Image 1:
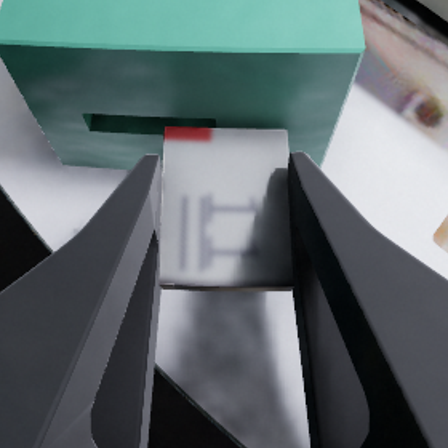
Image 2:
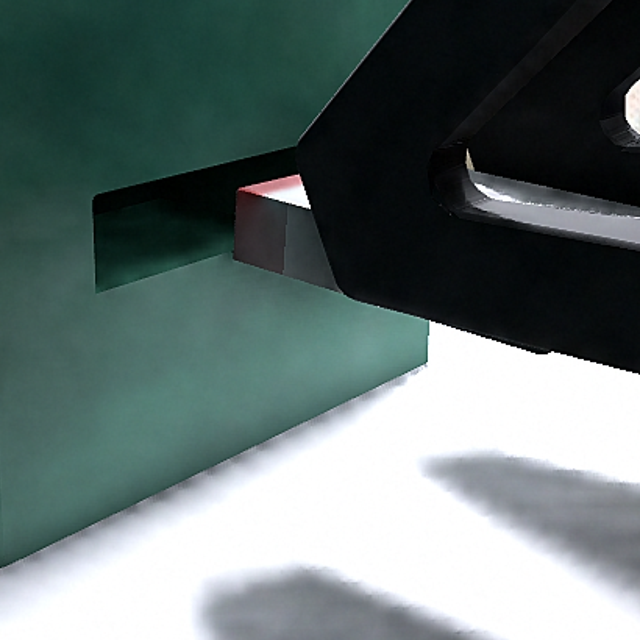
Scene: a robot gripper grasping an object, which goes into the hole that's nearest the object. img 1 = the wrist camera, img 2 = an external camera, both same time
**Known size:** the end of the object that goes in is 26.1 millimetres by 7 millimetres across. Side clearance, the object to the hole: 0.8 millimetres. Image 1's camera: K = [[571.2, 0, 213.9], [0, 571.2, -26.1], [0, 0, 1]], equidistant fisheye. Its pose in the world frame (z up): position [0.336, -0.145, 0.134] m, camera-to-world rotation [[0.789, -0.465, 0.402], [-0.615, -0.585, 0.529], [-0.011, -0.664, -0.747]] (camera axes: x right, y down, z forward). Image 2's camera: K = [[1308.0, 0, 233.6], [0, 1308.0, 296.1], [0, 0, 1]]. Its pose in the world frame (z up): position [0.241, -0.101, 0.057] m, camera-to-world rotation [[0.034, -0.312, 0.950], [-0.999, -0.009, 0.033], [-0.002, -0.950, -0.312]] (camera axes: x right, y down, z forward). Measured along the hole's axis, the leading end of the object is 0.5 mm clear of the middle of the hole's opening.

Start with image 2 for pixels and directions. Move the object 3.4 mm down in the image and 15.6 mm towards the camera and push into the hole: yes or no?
No. Swing the object's back end 3° up in the image, pivoting on its leading end. Then make that move, and guide it straight in.
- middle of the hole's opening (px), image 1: (149, 125)
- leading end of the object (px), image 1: (225, 133)
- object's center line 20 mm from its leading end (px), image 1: (223, 225)
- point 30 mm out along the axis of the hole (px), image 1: (136, 265)
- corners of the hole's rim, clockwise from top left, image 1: (81, 112), (216, 118), (216, 136), (89, 131)
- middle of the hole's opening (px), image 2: (205, 213)
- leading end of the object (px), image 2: (315, 201)
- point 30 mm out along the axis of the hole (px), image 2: (487, 278)
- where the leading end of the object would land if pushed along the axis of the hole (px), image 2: (312, 200)
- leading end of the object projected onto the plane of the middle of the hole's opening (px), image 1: (225, 131)
